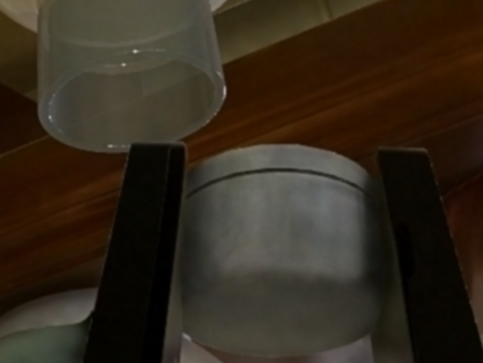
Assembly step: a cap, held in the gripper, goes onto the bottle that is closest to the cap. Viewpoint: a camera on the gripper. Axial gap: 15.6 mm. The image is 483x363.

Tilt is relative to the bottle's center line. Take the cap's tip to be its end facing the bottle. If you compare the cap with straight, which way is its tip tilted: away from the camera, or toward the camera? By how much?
Away from the camera, 5.1 degrees
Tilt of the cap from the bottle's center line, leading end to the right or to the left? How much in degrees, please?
10.1 degrees right
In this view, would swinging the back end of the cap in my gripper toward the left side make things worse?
Yes
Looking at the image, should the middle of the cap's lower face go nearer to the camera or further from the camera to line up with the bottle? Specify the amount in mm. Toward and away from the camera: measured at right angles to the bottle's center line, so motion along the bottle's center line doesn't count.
3.0 mm nearer
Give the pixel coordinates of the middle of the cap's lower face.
(276, 198)
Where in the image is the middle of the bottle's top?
(134, 106)
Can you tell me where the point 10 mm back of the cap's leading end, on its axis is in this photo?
(278, 273)
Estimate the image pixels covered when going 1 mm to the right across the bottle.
7.3
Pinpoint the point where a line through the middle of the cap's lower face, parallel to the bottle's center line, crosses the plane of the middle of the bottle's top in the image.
(254, 97)
